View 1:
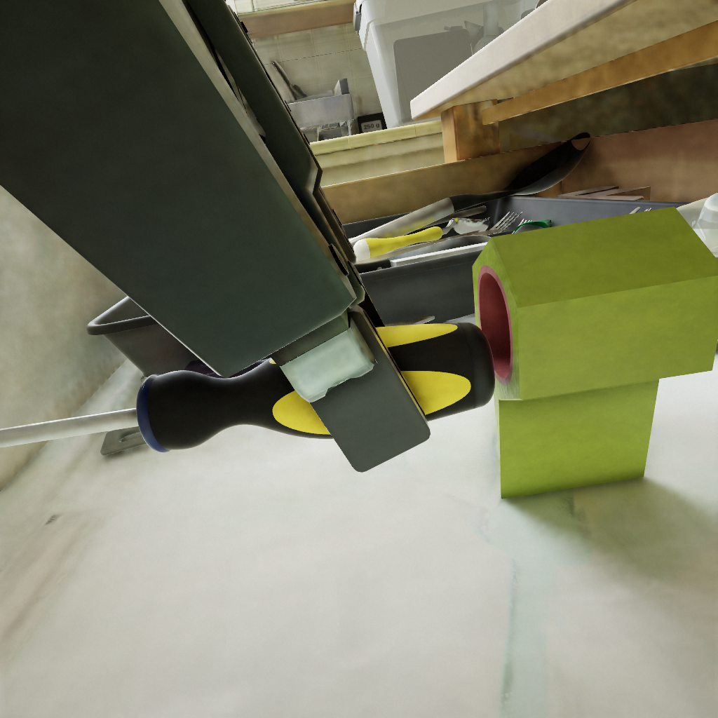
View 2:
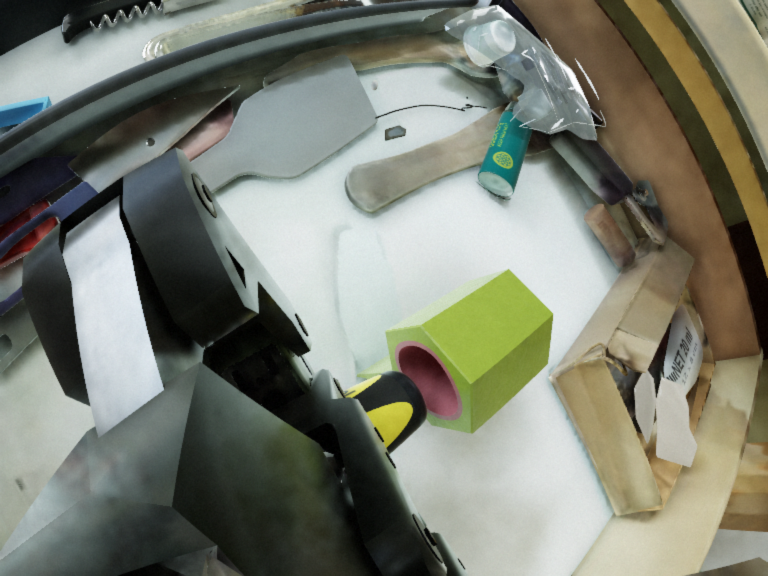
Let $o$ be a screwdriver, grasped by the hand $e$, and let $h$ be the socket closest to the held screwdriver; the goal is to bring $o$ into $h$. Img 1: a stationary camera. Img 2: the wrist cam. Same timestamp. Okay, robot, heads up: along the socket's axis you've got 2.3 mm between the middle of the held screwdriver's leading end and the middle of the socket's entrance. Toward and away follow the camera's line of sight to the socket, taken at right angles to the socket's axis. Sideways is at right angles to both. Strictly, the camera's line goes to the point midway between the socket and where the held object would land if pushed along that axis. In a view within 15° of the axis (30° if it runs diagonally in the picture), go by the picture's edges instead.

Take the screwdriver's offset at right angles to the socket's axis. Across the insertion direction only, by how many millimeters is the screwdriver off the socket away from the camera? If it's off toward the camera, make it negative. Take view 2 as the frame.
+9.7 mm
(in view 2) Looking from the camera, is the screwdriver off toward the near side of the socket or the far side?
Far side
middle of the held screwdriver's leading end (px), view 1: [490, 361]
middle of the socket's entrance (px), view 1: [493, 325]
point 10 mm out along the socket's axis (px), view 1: [457, 331]
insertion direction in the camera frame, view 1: [0.99, -0.16, -0.04]
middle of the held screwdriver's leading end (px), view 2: [412, 391]
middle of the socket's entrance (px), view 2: [426, 381]
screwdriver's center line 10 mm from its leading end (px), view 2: [390, 406]
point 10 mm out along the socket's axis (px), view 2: [404, 397]
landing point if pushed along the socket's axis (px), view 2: [416, 388]
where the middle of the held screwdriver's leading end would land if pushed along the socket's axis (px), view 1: [498, 360]
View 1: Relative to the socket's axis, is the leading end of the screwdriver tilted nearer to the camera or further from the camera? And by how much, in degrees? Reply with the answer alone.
nearer, 0.6°
